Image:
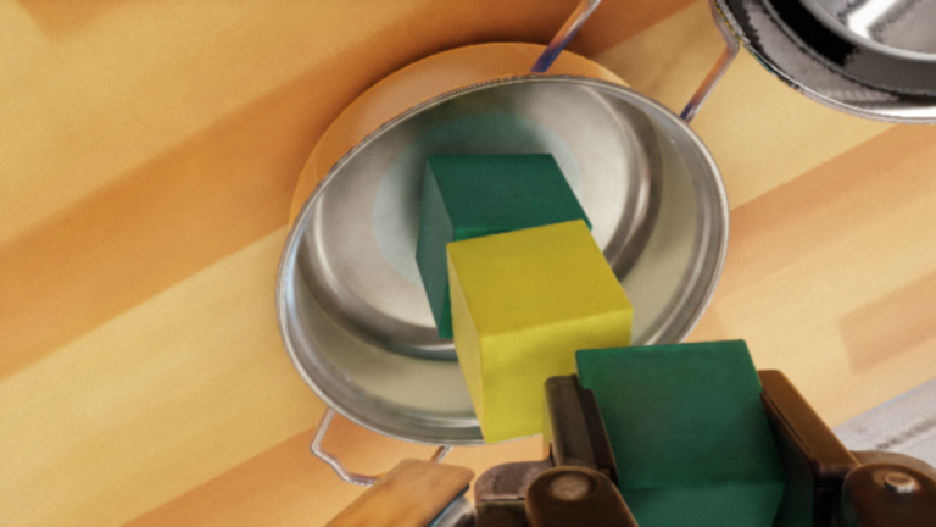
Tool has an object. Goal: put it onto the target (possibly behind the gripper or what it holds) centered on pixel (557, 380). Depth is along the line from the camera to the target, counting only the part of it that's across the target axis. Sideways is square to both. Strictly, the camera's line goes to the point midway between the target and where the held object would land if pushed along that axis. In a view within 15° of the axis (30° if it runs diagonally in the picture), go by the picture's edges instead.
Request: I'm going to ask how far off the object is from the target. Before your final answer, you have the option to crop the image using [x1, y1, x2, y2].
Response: [390, 87, 830, 527]
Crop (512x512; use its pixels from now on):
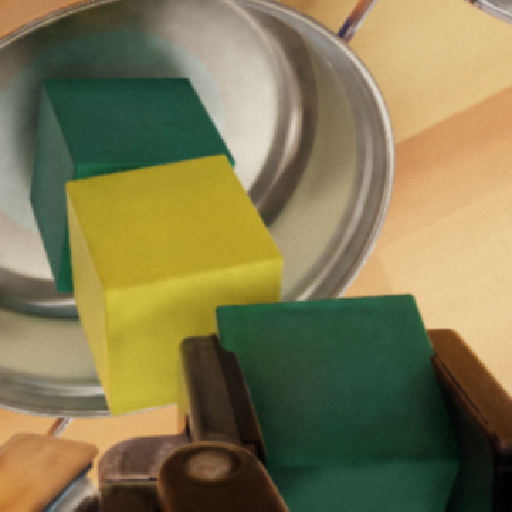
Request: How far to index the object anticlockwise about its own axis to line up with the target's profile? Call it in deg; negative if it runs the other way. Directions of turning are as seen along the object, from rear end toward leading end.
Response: 0
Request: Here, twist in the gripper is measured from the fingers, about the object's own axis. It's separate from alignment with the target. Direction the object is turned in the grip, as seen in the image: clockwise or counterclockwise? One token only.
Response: counterclockwise
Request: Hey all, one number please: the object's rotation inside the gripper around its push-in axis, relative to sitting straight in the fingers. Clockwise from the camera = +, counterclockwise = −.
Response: -2°
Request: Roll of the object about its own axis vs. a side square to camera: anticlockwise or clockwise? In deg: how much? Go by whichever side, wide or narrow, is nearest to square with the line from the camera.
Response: 13° clockwise
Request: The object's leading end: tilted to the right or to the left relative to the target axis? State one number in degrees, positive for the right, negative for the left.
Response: 11
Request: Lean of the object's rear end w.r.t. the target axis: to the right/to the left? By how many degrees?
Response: 11° left
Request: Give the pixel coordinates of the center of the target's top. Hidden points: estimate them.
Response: (195, 341)
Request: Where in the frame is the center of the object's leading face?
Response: (306, 363)
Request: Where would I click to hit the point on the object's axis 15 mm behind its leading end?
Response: (325, 442)
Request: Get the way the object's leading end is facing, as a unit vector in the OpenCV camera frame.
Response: [-0.04, -0.65, 0.76]
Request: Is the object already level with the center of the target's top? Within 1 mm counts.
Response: No
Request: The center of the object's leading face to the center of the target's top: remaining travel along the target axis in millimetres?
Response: 12 mm
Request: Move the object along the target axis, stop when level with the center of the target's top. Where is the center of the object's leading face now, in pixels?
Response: (278, 310)
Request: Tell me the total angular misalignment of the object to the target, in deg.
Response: 11
